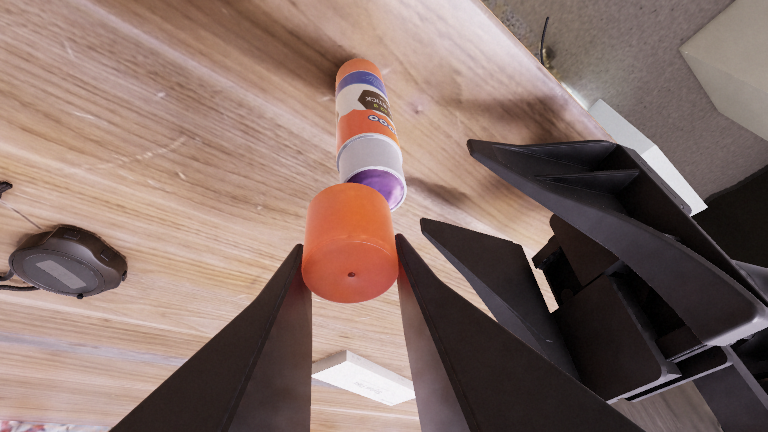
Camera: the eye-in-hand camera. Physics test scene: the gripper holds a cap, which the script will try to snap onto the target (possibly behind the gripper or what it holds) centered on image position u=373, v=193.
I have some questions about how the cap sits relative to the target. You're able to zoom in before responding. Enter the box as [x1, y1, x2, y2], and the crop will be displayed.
[250, 110, 450, 310]
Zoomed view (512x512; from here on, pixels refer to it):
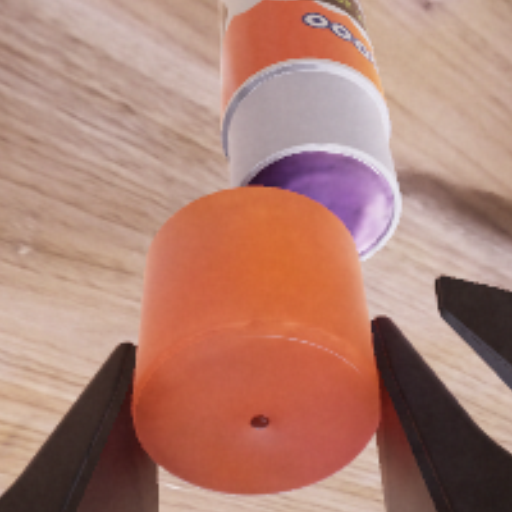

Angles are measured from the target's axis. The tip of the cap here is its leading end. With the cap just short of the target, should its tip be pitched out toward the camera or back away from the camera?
Out toward the camera

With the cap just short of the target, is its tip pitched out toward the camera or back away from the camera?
Back away from the camera

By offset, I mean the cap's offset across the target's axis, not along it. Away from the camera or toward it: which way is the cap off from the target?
toward

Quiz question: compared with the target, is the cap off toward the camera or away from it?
Toward it
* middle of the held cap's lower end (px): (254, 276)
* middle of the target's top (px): (316, 214)
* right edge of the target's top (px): (402, 207)
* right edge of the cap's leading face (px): (360, 266)
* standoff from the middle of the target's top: 0.016 m
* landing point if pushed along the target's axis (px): (250, 197)
